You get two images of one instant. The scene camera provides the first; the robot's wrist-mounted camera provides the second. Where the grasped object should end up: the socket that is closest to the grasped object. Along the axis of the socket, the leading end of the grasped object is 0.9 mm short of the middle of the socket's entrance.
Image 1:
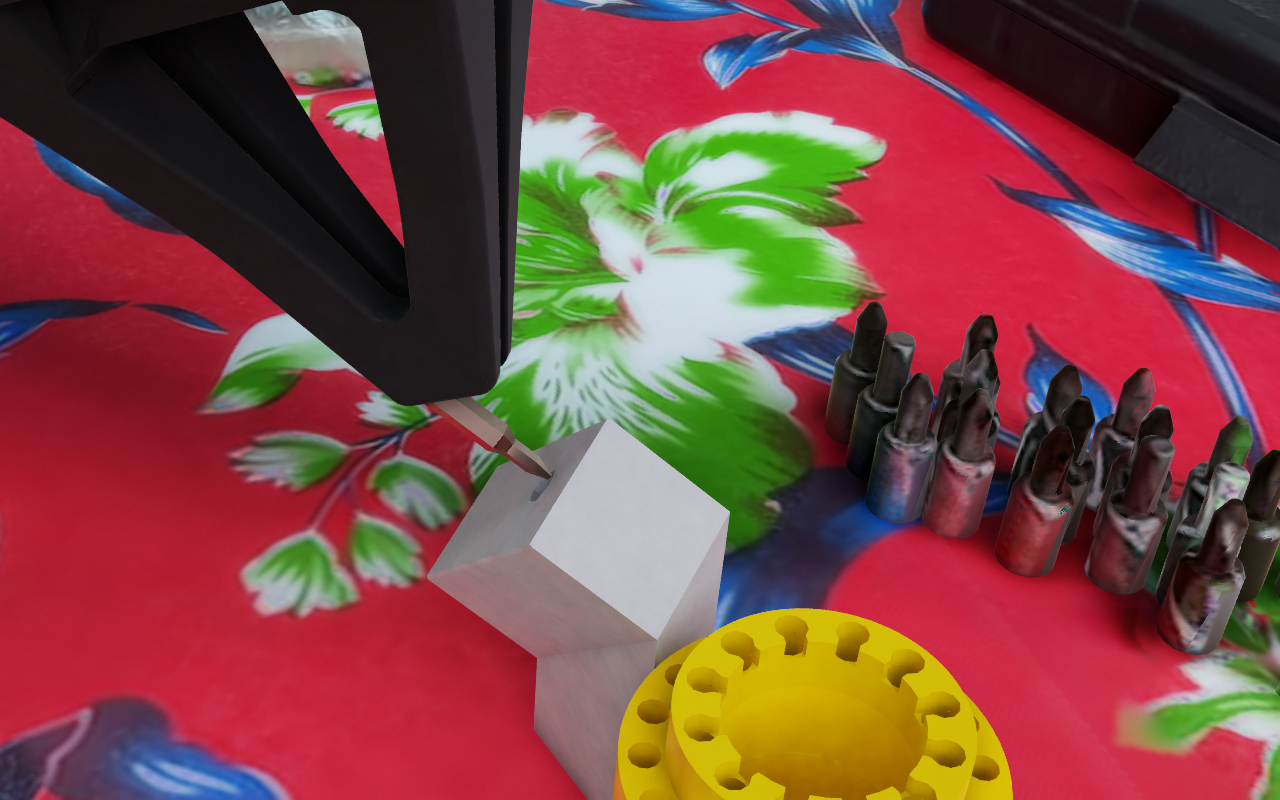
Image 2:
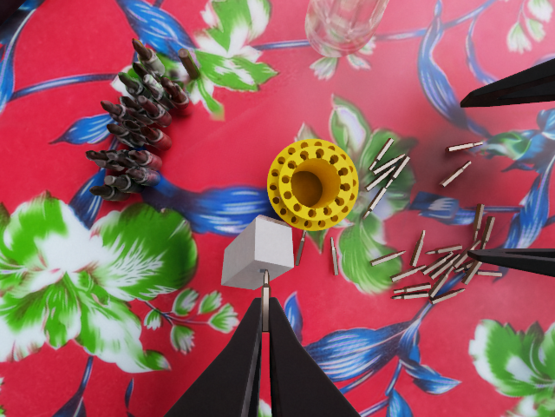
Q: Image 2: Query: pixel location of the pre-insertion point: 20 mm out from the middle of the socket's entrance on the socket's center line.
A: x=262, y=314

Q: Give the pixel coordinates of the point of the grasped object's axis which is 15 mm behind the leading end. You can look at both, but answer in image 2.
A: x=266, y=302

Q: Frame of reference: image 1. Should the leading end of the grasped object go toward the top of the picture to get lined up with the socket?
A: No

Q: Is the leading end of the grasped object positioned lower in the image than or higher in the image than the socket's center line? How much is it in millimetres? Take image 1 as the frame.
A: 2 mm higher

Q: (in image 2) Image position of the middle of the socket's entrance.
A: x=262, y=270

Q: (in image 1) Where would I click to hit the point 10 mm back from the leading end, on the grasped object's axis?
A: x=491, y=433

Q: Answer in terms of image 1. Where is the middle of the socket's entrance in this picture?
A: x=541, y=486

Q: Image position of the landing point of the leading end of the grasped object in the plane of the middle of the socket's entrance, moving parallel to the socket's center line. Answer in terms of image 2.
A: x=266, y=267

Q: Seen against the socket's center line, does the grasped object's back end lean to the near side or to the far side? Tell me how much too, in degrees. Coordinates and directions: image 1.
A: 1° to the far side

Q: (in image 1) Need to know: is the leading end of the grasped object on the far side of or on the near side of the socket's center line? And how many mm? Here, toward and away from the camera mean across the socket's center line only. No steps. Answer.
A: 4 mm to the near side

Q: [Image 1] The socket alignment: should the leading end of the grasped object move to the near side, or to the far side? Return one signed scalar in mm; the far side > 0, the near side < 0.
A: 4

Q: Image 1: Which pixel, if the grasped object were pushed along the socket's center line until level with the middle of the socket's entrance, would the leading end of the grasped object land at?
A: x=555, y=480

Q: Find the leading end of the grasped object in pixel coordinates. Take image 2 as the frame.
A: x=266, y=269

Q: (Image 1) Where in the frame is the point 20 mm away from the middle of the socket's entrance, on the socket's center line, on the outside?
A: x=427, y=400

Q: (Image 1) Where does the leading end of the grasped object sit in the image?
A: x=549, y=476

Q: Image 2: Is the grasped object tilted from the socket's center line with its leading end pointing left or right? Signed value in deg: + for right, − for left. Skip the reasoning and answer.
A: 1
